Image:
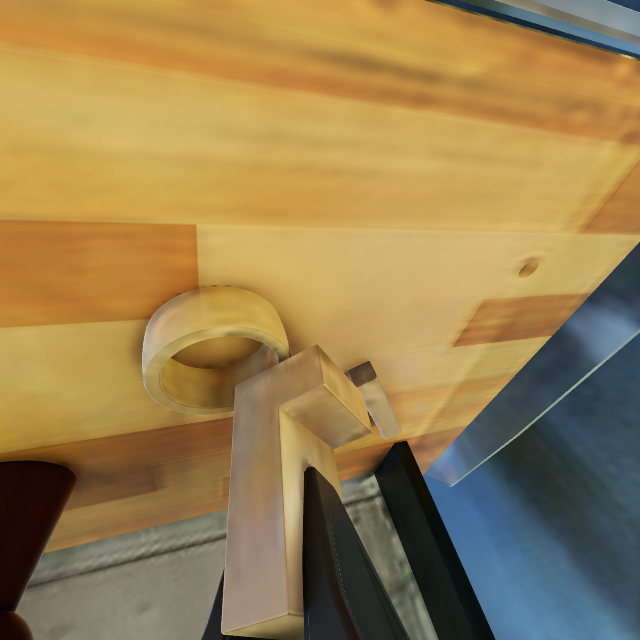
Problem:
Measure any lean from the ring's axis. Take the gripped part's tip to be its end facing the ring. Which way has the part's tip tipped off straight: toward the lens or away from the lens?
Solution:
Away from the lens, by 6°.

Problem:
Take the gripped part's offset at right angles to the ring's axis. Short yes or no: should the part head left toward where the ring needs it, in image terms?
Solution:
Yes

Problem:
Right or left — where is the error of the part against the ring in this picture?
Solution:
Right

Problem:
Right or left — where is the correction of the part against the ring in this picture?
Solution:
Left

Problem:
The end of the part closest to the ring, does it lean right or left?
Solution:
It leans right.

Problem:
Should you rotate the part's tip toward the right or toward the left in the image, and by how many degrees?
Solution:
Toward the left, 9°

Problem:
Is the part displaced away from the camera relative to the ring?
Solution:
Yes
